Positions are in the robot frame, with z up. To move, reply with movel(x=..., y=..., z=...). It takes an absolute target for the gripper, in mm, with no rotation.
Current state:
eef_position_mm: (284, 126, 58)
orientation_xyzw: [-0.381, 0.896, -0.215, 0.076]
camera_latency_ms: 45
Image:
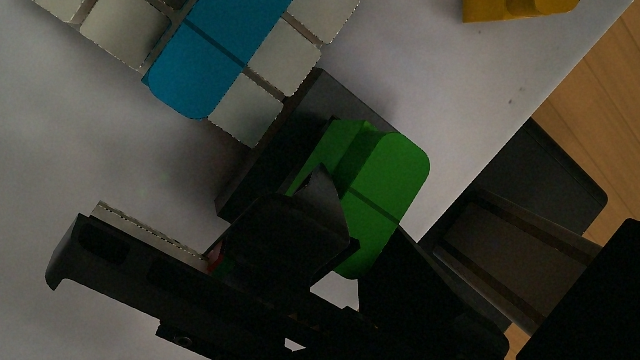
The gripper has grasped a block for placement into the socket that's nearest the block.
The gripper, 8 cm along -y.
movel(x=284, y=46, z=58)
